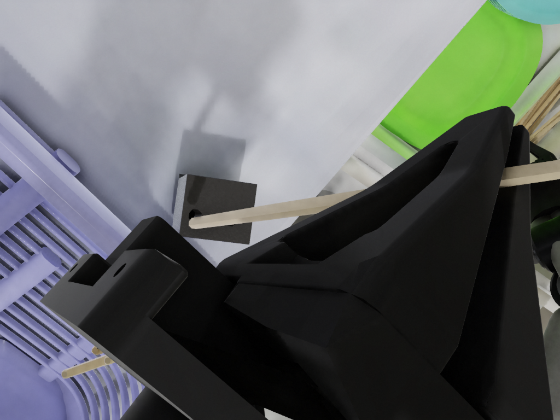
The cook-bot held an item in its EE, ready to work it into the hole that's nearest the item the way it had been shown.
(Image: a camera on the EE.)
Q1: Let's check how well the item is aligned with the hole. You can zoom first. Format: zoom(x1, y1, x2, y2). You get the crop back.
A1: zoom(130, 170, 230, 270)
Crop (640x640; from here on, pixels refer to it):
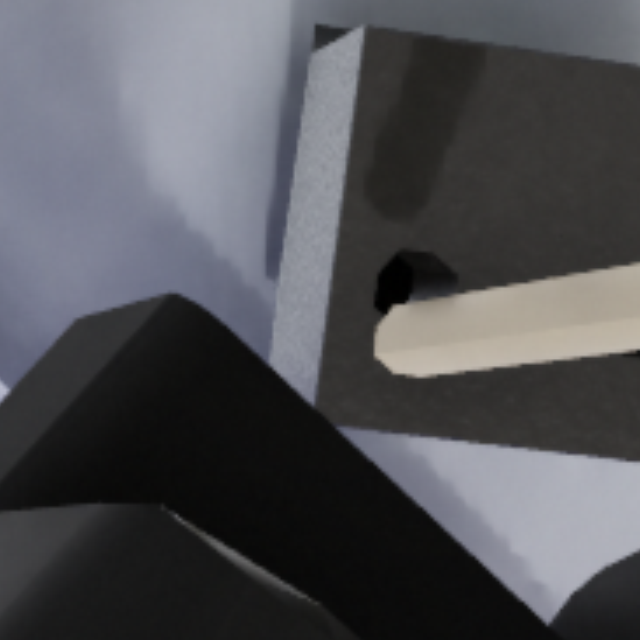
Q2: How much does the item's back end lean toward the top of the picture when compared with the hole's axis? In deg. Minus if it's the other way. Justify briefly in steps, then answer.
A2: Leading end at (403, 341)
30 mm back along its center line: (532, 322)
If it were straight, that would be at (444, 354)
The difference has a component of 30.9 px toward the top of the picture
At about 13.0 px/mm, that's 30.9 / 13.0 = 2.4 mm
Its back end leans asin(2.4 / 30) = 5° that way, so its leading end points toward the bottom of the picture
=> 5
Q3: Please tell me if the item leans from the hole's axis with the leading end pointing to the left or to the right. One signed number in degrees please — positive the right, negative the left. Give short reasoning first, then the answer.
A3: Leading end at (403, 341)
30 mm back along its center line: (532, 322)
If it were straight, that would be at (444, 354)
The difference has a component of 90.2 px to the right
At about 13.01 px/mm, that's 90.2 / 13.01 = 6.9 mm
Its back end leans asin(6.9 / 30) = 13° that way, so its leading end points to the left
=> -13
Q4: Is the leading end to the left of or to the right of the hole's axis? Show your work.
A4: Leading end at (403, 341), hole at (415, 290)
Gap along the axis ≈ 20.2 mm
Pushed straight in, it lands at (380, 334)
Its miss has a component of 35.4 px to the left
Scale that way ≈ 11.19 px/mm
Offset = 35.4 / 11.19 = 3.2 mm
=> left
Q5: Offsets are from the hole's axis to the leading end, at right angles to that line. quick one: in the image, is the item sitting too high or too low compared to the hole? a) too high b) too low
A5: b
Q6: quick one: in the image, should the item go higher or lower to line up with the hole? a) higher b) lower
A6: a
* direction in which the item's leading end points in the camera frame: [-0.47, 0.07, 0.88]
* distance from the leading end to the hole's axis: 5.0 mm
